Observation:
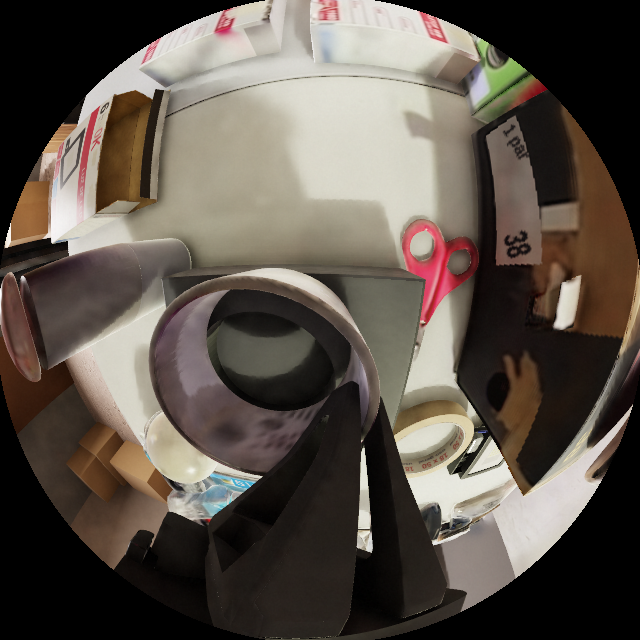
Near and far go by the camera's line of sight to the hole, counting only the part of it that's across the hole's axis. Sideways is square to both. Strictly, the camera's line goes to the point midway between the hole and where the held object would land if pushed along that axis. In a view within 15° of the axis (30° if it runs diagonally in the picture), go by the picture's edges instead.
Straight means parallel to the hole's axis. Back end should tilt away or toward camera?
away
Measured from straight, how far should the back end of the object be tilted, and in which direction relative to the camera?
5°, away from the camera
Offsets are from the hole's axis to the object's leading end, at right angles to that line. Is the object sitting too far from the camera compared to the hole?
No
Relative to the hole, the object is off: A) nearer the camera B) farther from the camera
A
